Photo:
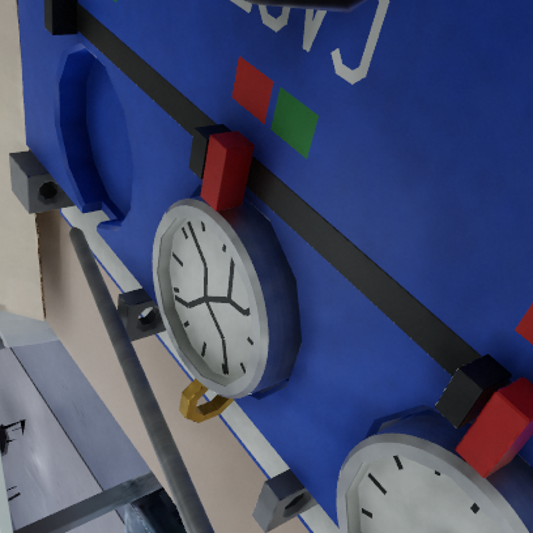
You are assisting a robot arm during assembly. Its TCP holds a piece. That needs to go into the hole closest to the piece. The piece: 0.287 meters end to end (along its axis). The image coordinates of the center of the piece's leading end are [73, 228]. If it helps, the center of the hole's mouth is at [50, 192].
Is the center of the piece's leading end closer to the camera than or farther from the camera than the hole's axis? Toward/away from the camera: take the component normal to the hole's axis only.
Farther
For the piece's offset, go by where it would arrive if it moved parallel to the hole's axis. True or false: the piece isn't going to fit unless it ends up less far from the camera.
True
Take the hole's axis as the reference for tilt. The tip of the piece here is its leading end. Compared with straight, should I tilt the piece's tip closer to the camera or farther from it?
Closer to the camera.
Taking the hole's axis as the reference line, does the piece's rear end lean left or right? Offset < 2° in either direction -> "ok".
Left
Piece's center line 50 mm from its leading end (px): [104, 301]
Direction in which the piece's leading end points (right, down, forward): [-0.38, -0.59, 0.71]
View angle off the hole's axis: 38°
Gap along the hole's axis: 12.4 mm
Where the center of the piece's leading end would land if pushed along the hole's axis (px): [58, 209]
